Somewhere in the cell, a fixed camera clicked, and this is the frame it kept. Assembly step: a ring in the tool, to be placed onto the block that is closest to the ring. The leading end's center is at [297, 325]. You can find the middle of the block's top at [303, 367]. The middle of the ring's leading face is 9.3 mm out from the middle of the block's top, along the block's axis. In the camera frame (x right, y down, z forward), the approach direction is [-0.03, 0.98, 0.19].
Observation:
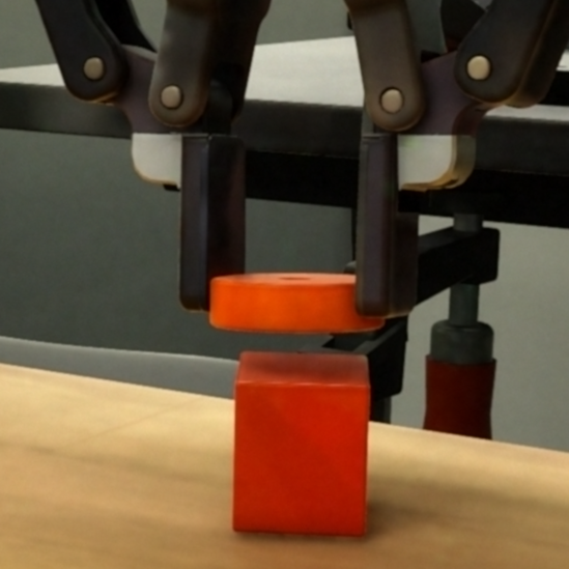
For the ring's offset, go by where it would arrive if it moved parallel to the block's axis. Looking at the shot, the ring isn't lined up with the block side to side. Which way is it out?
Left
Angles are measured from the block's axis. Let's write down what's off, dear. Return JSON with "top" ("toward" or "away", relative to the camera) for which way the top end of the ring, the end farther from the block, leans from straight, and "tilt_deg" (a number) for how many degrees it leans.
{"top": "away", "tilt_deg": 6.4}
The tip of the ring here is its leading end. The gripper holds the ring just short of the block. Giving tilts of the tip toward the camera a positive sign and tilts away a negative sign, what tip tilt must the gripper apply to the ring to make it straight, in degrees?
-6.4°
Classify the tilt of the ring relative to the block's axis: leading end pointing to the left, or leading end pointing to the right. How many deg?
1.5 degrees right
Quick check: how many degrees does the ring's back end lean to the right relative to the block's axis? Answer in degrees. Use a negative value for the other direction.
-1.5
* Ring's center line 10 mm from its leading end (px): [297, 278]
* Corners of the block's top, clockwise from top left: [240, 349], [367, 353], [370, 386], [234, 381]
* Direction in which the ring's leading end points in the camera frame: [-0.01, 1.00, 0.08]
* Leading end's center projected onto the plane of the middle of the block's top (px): [295, 368]
